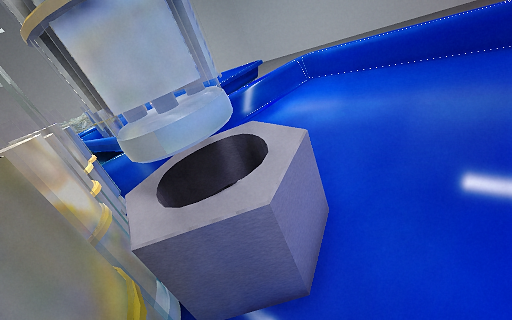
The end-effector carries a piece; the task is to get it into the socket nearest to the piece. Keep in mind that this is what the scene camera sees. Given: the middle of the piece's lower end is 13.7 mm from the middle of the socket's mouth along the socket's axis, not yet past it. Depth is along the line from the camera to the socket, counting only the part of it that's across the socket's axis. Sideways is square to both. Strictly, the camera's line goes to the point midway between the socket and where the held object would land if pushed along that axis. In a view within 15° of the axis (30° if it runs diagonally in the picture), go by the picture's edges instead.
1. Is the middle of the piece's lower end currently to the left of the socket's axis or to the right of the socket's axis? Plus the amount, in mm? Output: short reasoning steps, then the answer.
Lower end at (184, 133), socket at (211, 163)
Gap along the axis ≈ 13.7 mm
Pushed straight in, it lands at (203, 166)
Its miss has a component of 8.4 px left
Scale that way ≈ 2.81 px/mm
Offset = 8.4 / 2.81 = 3.0 mm
=> Left, 3.0 mm

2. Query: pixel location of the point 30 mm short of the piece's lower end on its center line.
(130, 38)

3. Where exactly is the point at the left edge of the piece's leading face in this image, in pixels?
(132, 159)

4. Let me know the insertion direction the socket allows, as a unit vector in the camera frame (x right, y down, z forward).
[0.35, 0.82, 0.45]

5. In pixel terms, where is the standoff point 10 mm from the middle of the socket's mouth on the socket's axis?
(198, 139)

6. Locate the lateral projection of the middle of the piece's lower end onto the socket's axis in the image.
(193, 130)
